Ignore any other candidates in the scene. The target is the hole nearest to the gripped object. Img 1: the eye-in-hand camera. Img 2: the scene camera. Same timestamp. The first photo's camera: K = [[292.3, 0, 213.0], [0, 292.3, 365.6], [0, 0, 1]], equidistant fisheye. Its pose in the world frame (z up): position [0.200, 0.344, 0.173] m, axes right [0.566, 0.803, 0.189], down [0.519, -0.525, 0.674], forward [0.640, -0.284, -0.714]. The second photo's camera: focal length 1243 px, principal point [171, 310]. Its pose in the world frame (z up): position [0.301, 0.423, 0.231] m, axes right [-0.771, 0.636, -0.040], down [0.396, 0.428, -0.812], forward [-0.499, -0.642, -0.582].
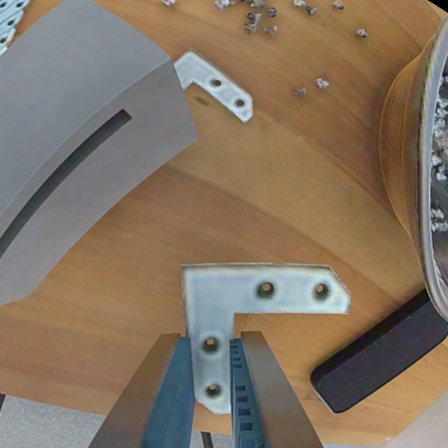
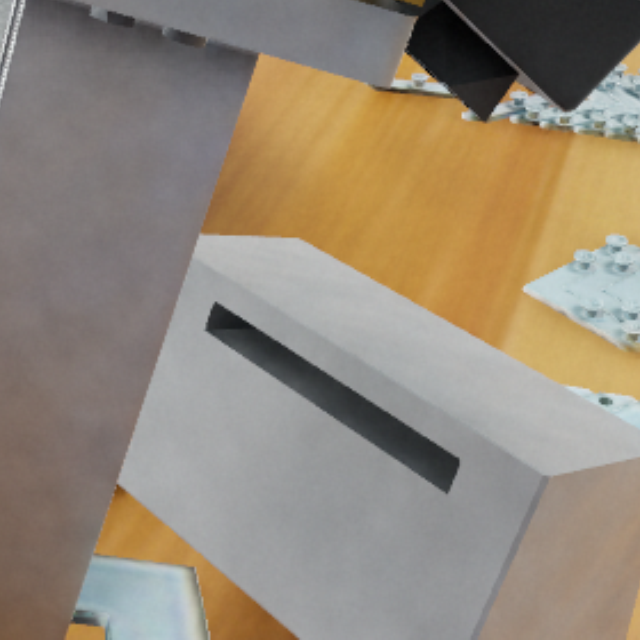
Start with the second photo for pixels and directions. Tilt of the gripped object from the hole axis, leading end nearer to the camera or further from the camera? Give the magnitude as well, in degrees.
Further, 5 degrees
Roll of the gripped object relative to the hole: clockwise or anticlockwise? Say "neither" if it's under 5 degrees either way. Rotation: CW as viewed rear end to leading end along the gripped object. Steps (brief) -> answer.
Across its leading end, its midline runs from [186, 566] to [203, 577]
Matched to the hole, that would run from [186, 566] to [202, 577]
So it's rolled about 1° anticlockwise
So: neither
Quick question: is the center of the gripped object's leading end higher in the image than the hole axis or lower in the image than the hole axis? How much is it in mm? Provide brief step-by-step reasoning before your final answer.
Leading end at [194, 571], hole at [321, 389]
Gap along the axis ≈ 31.2 mm
Pushed straight in, it lands at [336, 538]
Its miss has a component of 149.9 px toward the bottom of the picture
Scale that way ≈ 6.53 px/mm
Offset = 149.9 / 6.53 = 23.0 mm
So: Lower, 23.0 mm
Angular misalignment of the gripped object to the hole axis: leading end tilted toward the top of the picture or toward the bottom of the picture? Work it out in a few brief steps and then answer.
Leading end at [194, 571]
20 mm back along its center line: [98, 625]
If it were straight, that would be at [82, 598]
The difference has a component of 28.6 px toward the bottom of the picture
At about 8.19 px/mm, that's 28.6 / 8.19 = 3.5 mm
Its rear end leans asin(3.5 / 20) = 10° that way, so its leading end points toward the top of the picture
So: Up
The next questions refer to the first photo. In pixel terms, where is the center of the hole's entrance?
[35, 201]
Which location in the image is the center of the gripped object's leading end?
[181, 264]
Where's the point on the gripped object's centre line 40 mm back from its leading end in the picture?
[286, 362]
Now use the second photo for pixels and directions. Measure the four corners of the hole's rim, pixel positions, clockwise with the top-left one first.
[214, 300], [462, 460], [447, 494], [204, 330]
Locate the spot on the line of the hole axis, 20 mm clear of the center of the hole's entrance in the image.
[233, 397]
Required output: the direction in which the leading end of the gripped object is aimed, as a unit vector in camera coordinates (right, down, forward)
[0.61, -0.17, 0.77]
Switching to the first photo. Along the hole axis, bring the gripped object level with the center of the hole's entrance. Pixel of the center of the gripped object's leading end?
[111, 177]
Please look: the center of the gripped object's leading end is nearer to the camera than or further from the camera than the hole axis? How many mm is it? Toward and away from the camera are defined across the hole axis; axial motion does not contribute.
Further, 15.2 mm
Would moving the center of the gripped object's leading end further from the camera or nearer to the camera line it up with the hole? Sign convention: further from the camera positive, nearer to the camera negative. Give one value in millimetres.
-15.2
